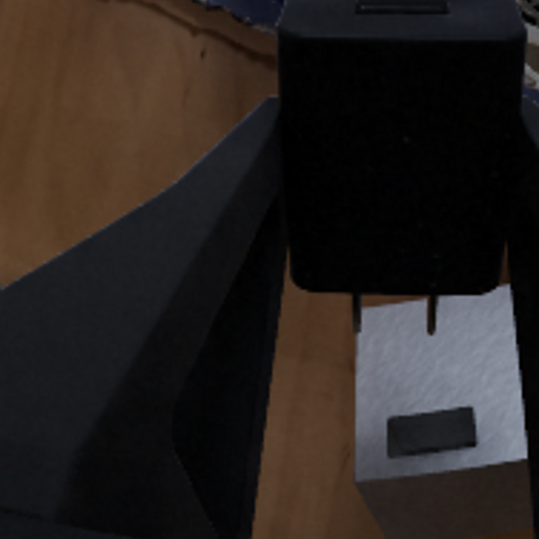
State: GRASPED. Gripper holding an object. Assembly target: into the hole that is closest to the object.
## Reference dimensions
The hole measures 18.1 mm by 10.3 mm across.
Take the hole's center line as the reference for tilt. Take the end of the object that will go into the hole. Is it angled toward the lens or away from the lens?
Toward the lens

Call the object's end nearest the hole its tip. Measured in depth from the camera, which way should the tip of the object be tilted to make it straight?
Away from the camera

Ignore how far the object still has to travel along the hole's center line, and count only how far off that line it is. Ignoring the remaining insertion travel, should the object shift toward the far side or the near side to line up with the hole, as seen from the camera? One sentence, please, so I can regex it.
It should shift toward the near side.

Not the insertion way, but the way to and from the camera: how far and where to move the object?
1.7 mm closer to the camera

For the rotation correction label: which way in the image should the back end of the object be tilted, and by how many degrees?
Left, 14°
